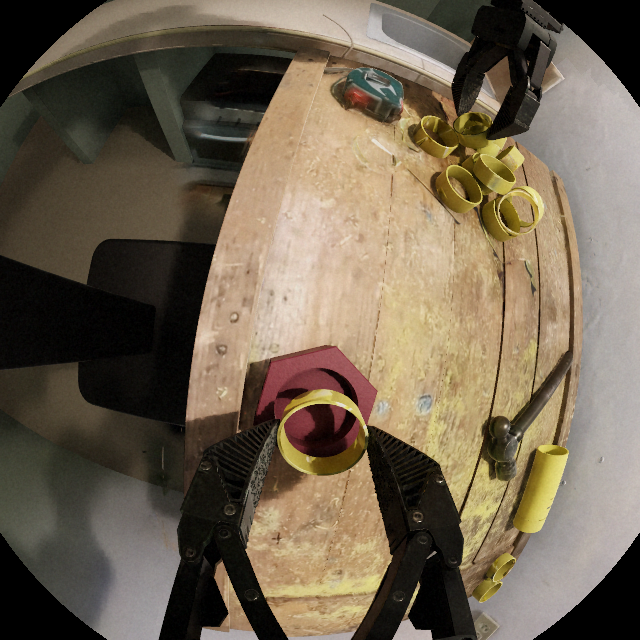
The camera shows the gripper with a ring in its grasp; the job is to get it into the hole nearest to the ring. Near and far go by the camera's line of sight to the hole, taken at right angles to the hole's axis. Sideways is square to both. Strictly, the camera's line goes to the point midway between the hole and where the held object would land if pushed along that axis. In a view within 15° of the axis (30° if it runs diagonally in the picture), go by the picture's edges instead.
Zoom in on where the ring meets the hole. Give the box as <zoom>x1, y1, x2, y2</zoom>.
<zoom>220, 320, 420, 520</zoom>
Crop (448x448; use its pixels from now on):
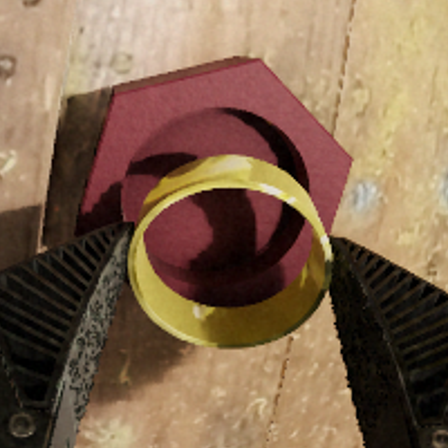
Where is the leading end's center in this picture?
[228, 238]
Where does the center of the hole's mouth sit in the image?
[218, 200]
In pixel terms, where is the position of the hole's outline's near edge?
[167, 120]
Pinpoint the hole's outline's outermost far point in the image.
[265, 271]
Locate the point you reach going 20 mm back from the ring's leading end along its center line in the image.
[230, 271]
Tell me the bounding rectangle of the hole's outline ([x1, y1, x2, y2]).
[121, 107, 309, 286]
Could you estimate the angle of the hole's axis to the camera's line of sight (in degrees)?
18.3°
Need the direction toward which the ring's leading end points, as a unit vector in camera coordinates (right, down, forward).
[-0.02, -0.05, 1.00]
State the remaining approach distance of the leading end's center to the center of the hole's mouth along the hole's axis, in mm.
10.1 mm
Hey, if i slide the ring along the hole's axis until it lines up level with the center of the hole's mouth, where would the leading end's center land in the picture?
[221, 227]
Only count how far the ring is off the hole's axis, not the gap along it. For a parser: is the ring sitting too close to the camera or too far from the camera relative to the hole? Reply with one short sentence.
It is too far from the camera.
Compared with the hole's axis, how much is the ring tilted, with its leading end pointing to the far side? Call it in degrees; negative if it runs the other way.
-0.8
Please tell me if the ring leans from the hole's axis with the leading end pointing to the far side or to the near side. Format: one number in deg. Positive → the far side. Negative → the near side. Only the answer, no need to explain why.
-0.8
